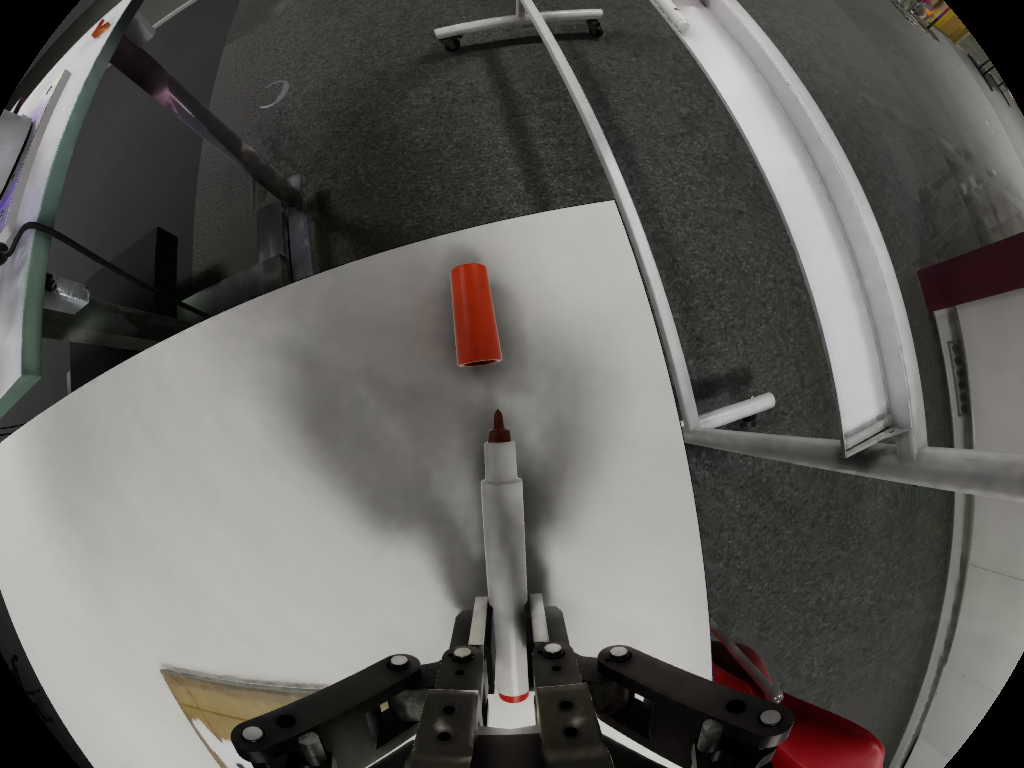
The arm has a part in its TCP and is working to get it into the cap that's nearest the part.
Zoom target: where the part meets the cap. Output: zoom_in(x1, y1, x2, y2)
zoom_in(400, 320, 560, 480)
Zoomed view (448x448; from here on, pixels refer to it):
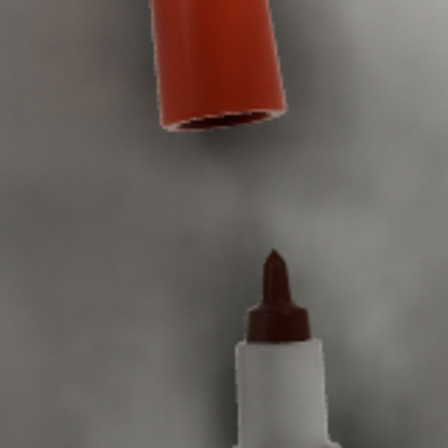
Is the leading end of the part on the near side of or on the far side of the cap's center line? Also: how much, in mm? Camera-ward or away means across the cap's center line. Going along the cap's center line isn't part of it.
Can't tell exactly from this view: probably between 5.0 mm to the near side and 8.0 mm to the far side. A closer look or another angle would help.
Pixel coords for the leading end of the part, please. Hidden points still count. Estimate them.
[274, 247]
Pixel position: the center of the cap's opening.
[224, 121]
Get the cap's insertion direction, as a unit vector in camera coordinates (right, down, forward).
[-0.14, -0.99, 0.05]
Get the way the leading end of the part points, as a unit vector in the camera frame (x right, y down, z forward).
[-0.05, -1.00, 0.06]
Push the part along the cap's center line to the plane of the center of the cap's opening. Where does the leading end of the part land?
[256, 116]
